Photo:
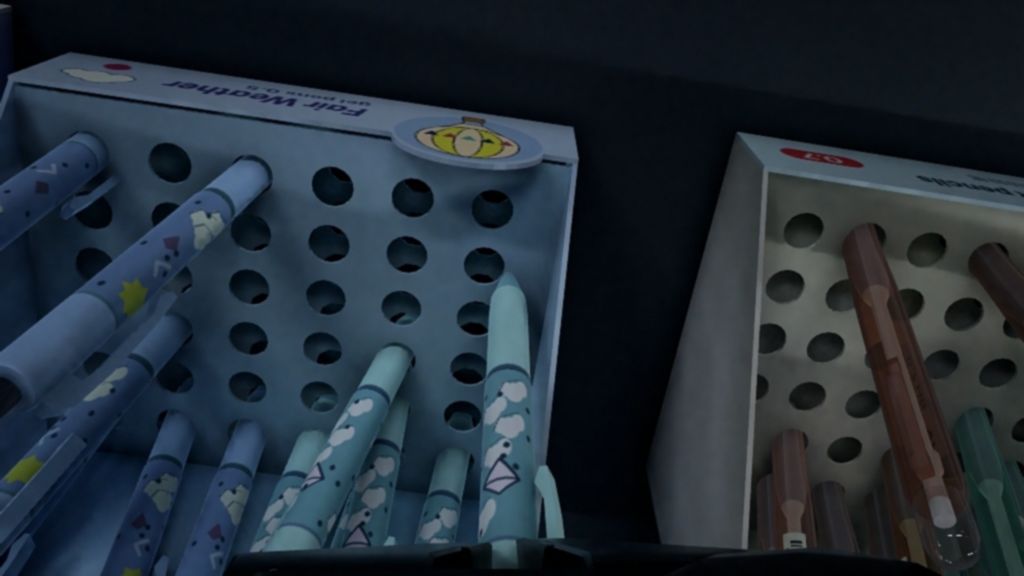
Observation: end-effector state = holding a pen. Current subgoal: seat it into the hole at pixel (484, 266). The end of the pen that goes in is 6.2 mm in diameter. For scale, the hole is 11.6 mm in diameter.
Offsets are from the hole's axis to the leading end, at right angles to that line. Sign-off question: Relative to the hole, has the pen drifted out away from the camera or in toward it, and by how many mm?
Out away from the camera, 2 mm

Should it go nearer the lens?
Yes

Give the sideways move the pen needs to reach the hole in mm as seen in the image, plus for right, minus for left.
-7 mm

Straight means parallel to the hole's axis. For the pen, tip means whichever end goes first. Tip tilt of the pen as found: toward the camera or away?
As found, the tip is tilted 6° toward the camera.

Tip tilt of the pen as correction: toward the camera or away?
As correction, the tip should be tilted 6° away from the camera.

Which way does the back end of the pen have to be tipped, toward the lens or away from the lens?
Toward the lens
